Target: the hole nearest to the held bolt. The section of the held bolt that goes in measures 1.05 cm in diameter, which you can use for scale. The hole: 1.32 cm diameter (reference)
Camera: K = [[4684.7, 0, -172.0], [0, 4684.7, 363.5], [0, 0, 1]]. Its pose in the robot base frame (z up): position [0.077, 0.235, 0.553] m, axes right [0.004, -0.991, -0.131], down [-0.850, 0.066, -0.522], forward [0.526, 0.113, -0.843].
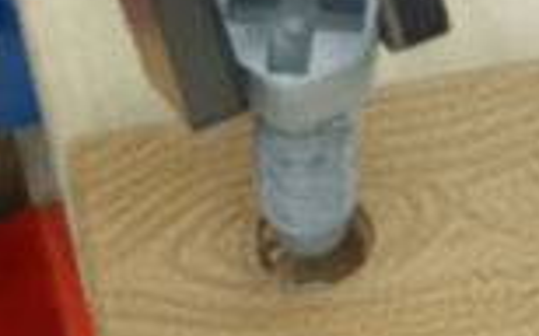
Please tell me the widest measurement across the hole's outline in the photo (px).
115 px
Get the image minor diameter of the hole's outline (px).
95 px
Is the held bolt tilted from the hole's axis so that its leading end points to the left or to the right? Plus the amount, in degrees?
0°
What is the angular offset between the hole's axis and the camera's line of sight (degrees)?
33°
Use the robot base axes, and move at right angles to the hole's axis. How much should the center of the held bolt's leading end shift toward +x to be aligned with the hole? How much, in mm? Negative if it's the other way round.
-0.1
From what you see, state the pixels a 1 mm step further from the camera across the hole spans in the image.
7.2
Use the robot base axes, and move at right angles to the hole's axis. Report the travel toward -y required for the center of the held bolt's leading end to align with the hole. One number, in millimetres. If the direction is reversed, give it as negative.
0.2
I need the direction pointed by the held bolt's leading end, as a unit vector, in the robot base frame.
[0.13, 0.01, -0.99]
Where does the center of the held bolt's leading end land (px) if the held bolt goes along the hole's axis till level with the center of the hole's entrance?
(311, 236)
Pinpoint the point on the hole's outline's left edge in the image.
(254, 241)
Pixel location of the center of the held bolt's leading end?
(310, 226)
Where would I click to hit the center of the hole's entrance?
(312, 236)
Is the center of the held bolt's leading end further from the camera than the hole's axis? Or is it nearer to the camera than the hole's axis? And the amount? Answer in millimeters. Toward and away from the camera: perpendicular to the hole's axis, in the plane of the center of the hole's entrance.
further, 0.1 mm
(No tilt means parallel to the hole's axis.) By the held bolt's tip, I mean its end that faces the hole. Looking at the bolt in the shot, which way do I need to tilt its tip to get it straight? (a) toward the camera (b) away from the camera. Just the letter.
a
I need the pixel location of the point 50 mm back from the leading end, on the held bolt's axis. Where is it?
(296, 19)
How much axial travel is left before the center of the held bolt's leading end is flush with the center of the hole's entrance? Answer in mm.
2.2 mm
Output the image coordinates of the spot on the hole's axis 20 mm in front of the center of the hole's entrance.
(304, 139)
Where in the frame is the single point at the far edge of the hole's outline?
(308, 188)
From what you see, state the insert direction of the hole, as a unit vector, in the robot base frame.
[0.00, 0.00, -1.00]
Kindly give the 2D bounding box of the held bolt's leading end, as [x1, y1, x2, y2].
[273, 193, 346, 259]
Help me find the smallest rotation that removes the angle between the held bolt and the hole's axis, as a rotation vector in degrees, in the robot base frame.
[0, 7, 0]
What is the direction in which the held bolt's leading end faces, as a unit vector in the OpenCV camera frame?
[0.12, 0.41, 0.90]
